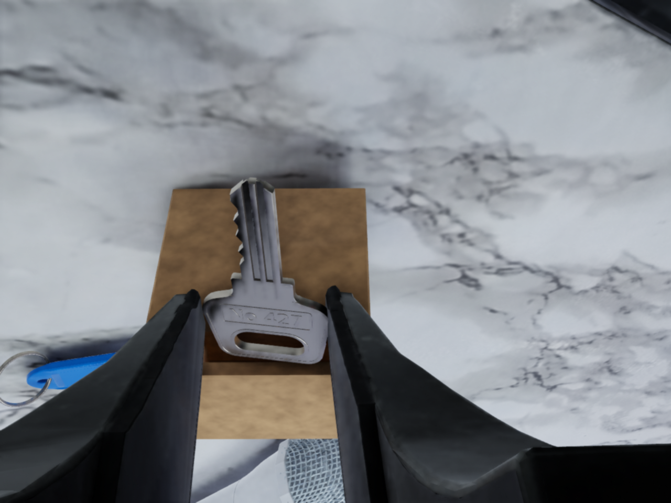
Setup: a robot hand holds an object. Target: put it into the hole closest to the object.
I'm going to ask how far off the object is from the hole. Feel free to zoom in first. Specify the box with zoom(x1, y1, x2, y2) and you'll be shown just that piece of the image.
zoom(30, 90, 410, 470)
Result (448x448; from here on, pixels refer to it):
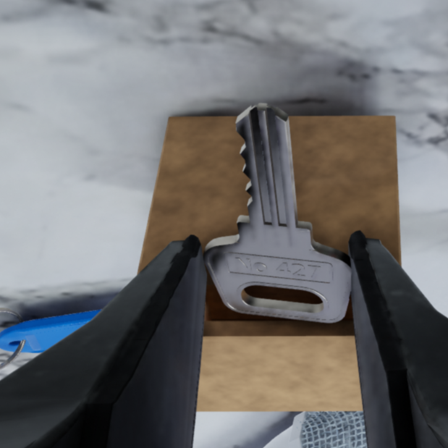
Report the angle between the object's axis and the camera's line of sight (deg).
34°
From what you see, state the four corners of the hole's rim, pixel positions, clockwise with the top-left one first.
[201, 284], [365, 284], [365, 320], [195, 321]
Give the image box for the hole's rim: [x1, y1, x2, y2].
[195, 284, 365, 321]
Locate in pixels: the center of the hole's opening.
[281, 302]
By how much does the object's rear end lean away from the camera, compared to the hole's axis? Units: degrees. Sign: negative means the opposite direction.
1
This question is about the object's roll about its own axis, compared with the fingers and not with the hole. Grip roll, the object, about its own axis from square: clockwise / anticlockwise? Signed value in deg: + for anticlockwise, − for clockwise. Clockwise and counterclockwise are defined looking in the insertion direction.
-11
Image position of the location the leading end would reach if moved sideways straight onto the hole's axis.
[281, 296]
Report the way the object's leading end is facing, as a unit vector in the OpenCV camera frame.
[0.00, 0.67, 0.75]
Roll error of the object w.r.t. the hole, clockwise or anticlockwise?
Clockwise
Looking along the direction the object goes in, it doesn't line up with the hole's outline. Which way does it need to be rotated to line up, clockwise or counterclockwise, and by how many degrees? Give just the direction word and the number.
counterclockwise 8
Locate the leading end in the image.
[285, 314]
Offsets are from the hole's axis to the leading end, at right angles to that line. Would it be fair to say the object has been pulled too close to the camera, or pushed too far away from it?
pulled
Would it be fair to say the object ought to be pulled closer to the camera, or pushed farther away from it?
pushed
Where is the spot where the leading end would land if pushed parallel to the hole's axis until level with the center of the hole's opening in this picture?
[286, 320]
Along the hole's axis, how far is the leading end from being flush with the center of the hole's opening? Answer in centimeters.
0.19 cm
